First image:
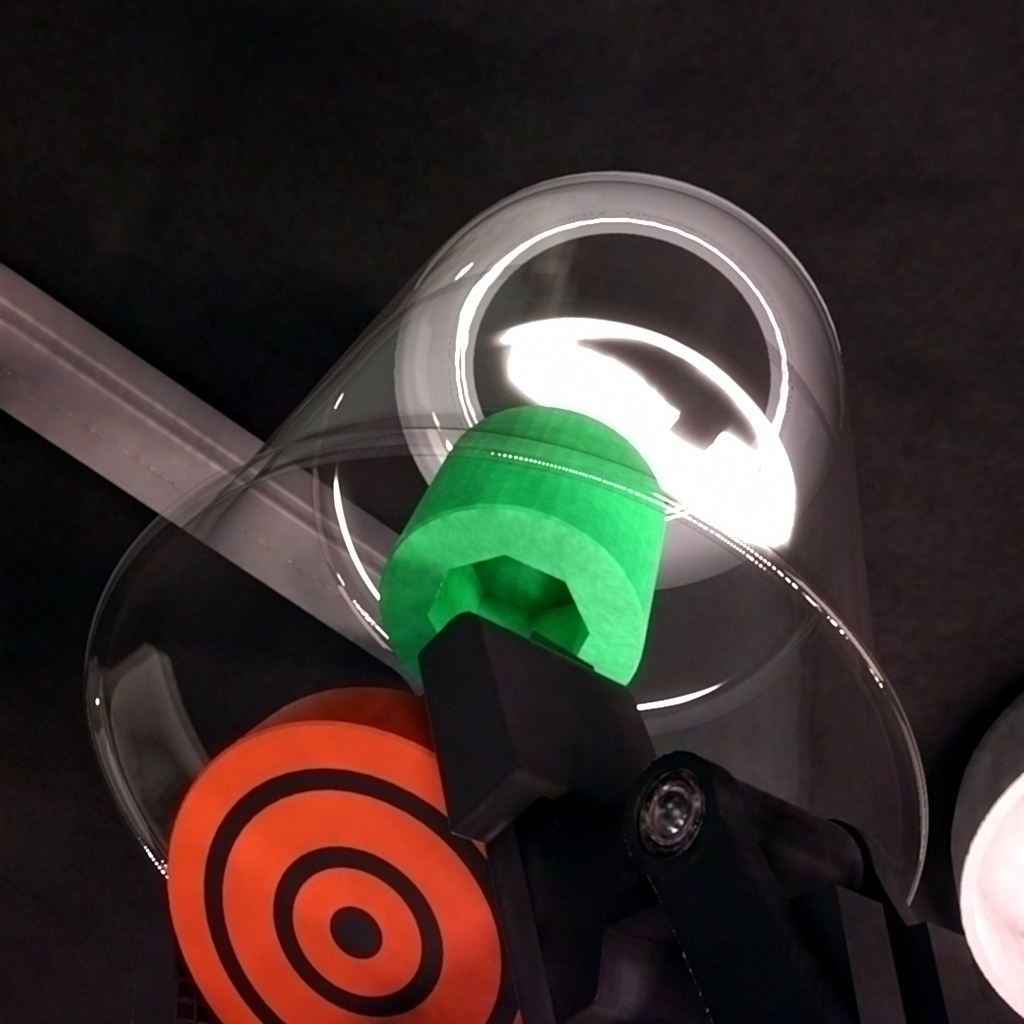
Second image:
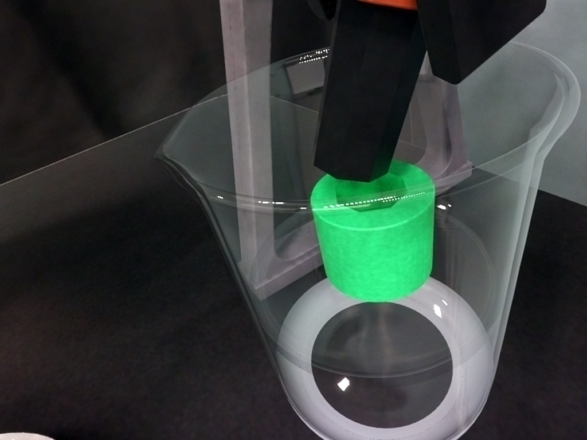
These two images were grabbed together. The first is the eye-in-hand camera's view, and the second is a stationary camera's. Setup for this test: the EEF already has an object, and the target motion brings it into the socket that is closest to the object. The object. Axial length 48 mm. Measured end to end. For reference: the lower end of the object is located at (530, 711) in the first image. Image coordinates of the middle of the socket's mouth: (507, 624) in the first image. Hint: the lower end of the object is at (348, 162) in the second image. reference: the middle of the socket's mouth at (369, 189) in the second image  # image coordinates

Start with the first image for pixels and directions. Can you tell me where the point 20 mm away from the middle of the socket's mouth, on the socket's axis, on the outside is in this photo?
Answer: (470, 723)

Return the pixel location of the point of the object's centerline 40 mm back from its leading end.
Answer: (395, 882)

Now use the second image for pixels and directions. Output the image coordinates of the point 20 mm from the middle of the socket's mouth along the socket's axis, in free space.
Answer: (364, 128)

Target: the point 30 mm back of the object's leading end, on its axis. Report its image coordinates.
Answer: (376, 45)

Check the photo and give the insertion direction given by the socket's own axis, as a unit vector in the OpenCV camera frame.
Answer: [0.20, 0.78, 0.60]

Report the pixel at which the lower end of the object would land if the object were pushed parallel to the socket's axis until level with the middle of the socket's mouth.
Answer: (353, 200)

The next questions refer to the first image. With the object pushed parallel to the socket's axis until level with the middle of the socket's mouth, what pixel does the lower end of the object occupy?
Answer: (549, 648)

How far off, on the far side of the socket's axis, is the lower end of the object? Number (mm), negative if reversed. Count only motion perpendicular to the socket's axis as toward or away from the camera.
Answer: 1.7

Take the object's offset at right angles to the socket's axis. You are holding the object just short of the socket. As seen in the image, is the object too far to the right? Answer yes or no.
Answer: Yes

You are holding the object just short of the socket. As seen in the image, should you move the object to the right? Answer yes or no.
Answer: No

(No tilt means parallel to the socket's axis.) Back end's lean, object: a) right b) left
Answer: b

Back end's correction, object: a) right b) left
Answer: a

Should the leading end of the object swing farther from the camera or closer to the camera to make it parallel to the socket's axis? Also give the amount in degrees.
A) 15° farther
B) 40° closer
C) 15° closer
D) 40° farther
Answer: C

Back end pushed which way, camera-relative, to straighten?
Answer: Away from the camera.
